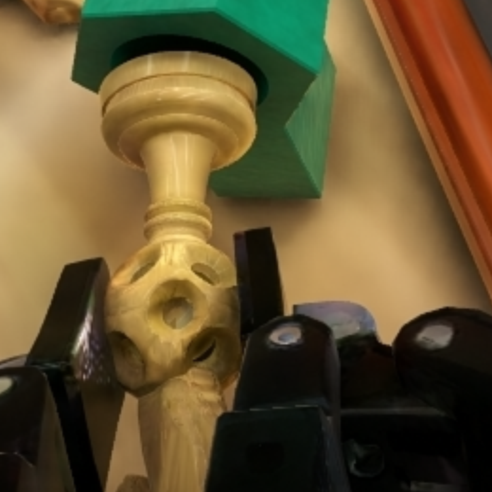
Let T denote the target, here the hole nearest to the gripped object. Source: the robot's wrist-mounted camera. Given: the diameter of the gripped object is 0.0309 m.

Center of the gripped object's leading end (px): (178, 96)
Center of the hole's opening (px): (188, 78)
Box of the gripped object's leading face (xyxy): [99, 50, 256, 136]
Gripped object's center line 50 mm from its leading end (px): (182, 349)
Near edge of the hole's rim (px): (197, 37)
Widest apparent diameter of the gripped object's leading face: 157 px
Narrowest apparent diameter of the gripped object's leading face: 85 px
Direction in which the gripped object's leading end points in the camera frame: [-0.03, -0.81, 0.58]
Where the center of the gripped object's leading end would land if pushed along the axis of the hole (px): (181, 81)
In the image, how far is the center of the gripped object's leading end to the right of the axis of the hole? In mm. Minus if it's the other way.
-1.4
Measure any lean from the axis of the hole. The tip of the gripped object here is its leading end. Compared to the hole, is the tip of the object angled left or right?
Left.
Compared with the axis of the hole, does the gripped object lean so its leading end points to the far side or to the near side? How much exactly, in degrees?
Far side, 6°
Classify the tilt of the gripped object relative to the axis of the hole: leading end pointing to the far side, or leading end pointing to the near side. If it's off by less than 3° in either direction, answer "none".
Far side
